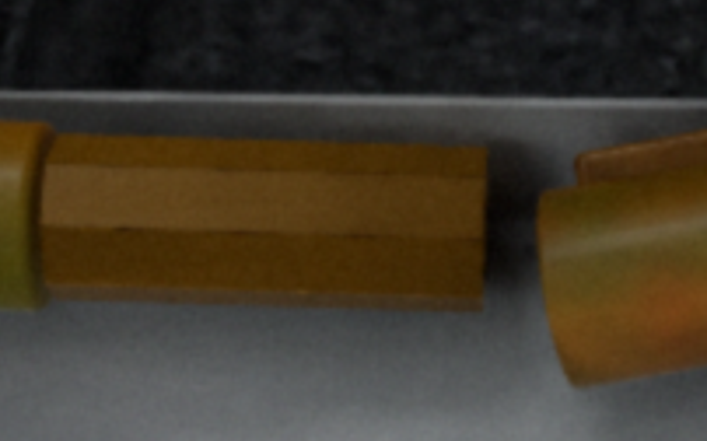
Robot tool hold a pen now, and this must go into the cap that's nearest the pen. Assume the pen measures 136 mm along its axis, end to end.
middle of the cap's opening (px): (559, 290)
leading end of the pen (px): (485, 230)
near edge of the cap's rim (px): (543, 294)
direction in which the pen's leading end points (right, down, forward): [1.00, 0.03, 0.00]

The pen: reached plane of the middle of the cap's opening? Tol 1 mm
no
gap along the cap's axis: 6.0 mm
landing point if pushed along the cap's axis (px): (555, 218)

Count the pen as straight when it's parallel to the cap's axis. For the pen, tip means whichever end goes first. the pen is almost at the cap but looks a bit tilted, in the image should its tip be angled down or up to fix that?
its tip should be angled up.

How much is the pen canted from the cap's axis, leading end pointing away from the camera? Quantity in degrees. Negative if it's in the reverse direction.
10
